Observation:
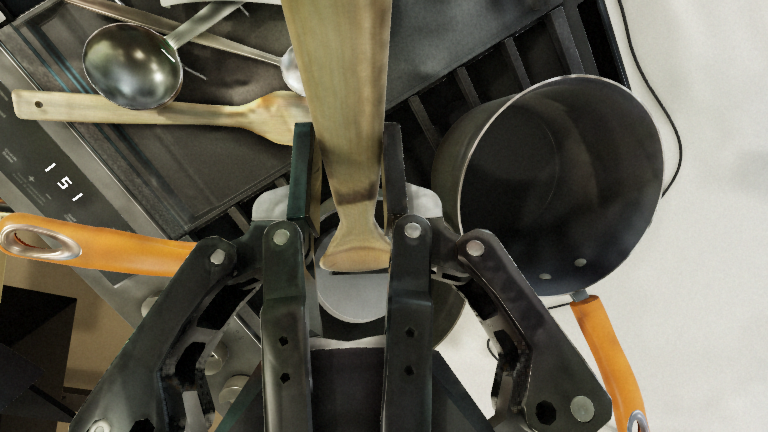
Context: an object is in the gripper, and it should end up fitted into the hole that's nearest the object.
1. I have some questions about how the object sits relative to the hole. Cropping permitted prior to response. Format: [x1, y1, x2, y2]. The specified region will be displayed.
[290, 130, 520, 360]
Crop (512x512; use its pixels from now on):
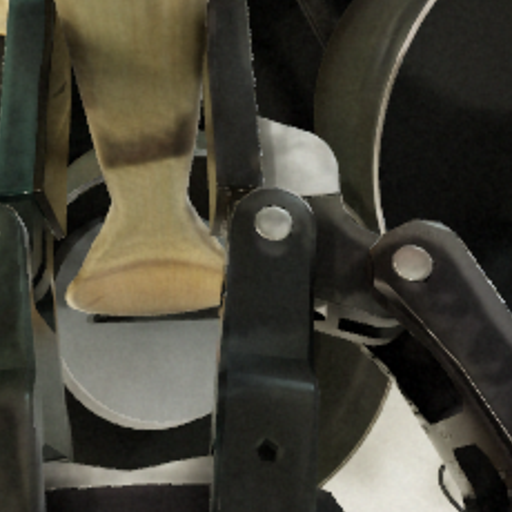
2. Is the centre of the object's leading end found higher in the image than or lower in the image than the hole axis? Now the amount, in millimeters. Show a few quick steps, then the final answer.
Leading end at [158, 309], hole at [162, 310]
Gap along the axis ≈ 12.7 mm
Pushed straight in, it lands at [153, 315]
Its miss has a component of 5.9 px down in the image
Scale that way ≈ 2.33 px/mm
Offset = 5.9 / 2.33 = 2.5 mm
=> 2.5 mm lower
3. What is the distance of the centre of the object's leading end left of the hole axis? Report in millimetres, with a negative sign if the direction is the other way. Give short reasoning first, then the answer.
Leading end at [158, 309], hole at [162, 310]
Gap along the axis ≈ 12.7 mm
Pushed straight in, it lands at [153, 315]
Its miss has a component of 8.4 px left
Scale that way ≈ 2.32 px/mm
Offset = 8.4 / 2.32 = 3.6 mm
=> 3.6
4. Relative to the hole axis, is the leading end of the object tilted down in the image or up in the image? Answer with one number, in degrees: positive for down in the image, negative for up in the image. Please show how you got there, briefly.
Leading end at [158, 309]
50 mm back along its center line: [156, 276]
If it were straight, that would be at [183, 278]
The difference has a component of 1.5 px up in the image
At about 2.78 px/mm, that's 1.5 / 2.78 = 0.5 mm
Its back end leans asin(0.5 / 50) = 1° that way, so its leading end points down in the image
=> 1
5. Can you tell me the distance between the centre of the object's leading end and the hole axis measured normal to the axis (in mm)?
4.4
